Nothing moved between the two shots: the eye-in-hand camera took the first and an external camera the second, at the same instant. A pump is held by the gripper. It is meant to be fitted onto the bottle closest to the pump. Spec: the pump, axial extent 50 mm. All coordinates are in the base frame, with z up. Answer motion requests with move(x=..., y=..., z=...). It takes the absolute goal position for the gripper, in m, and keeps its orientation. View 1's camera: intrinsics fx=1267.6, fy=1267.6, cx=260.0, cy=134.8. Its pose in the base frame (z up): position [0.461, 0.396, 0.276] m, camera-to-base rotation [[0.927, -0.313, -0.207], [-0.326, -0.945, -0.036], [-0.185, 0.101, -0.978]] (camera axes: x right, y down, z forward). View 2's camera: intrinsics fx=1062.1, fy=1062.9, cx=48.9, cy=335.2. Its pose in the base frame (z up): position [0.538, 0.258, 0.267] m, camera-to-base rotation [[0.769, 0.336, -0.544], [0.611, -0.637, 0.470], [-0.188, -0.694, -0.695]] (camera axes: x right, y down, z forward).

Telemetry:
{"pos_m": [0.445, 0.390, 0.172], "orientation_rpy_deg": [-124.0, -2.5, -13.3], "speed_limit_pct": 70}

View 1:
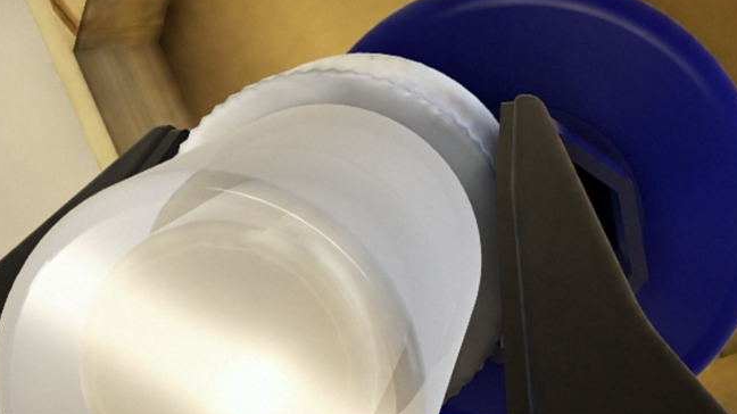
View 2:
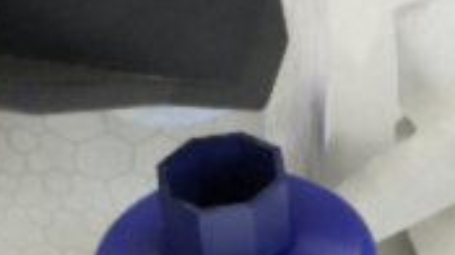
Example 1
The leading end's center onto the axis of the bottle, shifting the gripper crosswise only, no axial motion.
move(x=0.457, y=0.382, z=0.172)

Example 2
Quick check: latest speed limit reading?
70%
